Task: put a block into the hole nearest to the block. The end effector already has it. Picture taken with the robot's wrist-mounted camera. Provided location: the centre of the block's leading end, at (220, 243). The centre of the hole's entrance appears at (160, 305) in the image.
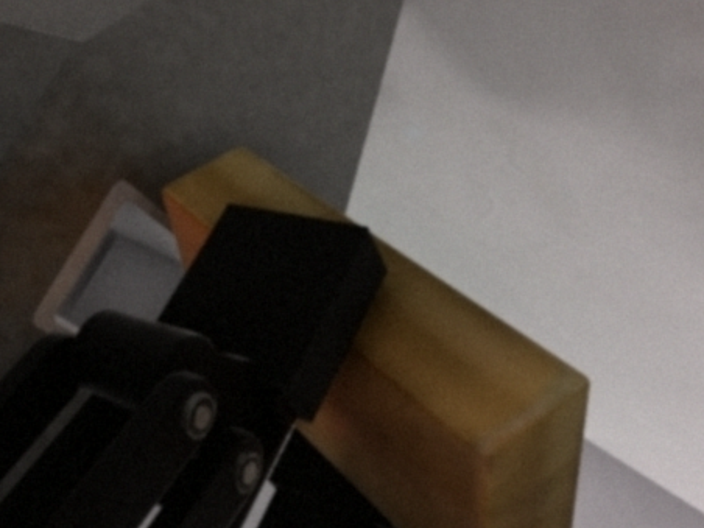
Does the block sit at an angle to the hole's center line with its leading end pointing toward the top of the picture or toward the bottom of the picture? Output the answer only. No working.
up

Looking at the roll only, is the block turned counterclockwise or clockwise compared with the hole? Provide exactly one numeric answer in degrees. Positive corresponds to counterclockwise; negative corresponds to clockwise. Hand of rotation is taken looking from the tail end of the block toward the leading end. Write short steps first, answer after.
Across its leading end, its midline runs from (180, 266) to (257, 221)
Matched to the hole, that would run from (189, 279) to (250, 207)
So it's rolled about 28° clockwise
Answer: -28

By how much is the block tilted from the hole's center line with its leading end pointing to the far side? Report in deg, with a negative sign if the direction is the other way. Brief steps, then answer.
If it were straight, the block would be seen about 49° from end-on
It's seen about 45° from end-on
Its tail end leans 49 - 45 = 4° to the near side, so its leading end points to the far side
Answer: +4

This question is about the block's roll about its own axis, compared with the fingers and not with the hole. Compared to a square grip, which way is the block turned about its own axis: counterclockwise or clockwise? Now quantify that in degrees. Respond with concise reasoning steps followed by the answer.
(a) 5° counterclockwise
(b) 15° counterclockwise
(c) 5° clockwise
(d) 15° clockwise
Across its leading end, its midline runs from (180, 266) to (257, 221)
Square in the fingers, that would run from (184, 274) to (254, 213)
So it's rolled about 15° clockwise
Answer: d

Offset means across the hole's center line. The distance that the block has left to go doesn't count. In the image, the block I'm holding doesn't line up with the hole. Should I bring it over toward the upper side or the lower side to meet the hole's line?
lower
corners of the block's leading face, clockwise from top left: (157, 186), (241, 142), (272, 291), (200, 334)
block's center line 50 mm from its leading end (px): (468, 451)
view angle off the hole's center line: 47°
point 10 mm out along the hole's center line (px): (204, 329)
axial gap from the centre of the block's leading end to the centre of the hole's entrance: 5.6 mm
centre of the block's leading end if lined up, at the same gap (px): (184, 318)
